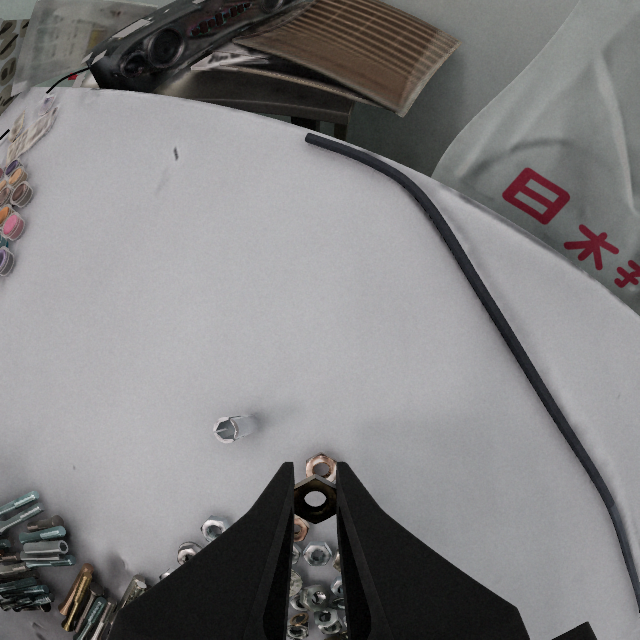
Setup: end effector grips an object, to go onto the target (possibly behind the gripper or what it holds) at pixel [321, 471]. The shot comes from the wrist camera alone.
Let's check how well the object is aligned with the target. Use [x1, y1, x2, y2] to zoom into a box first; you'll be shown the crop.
[240, 410, 370, 540]
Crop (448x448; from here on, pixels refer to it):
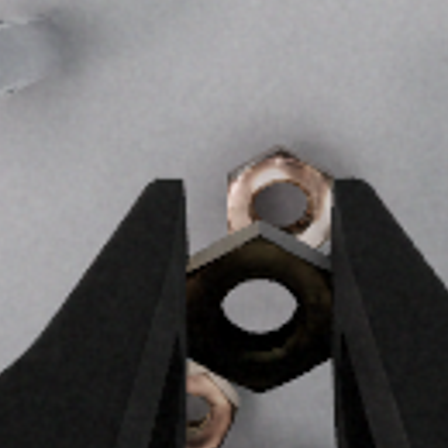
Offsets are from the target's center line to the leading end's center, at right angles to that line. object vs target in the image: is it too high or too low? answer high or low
high
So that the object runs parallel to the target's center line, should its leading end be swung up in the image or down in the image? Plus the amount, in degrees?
1° down
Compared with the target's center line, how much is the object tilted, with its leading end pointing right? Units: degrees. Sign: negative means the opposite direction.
0
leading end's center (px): (259, 296)
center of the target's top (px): (282, 210)
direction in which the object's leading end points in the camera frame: [-0.02, 0.22, 0.97]
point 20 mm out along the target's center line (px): (285, 241)
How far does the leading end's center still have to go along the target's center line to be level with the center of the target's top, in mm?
Hard to tell from nearly end-on: roughly 37 to 55 mm. A look from the side would settle it.
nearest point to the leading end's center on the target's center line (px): (293, 311)
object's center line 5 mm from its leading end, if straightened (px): (259, 310)
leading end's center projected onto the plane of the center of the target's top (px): (258, 199)
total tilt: 1°
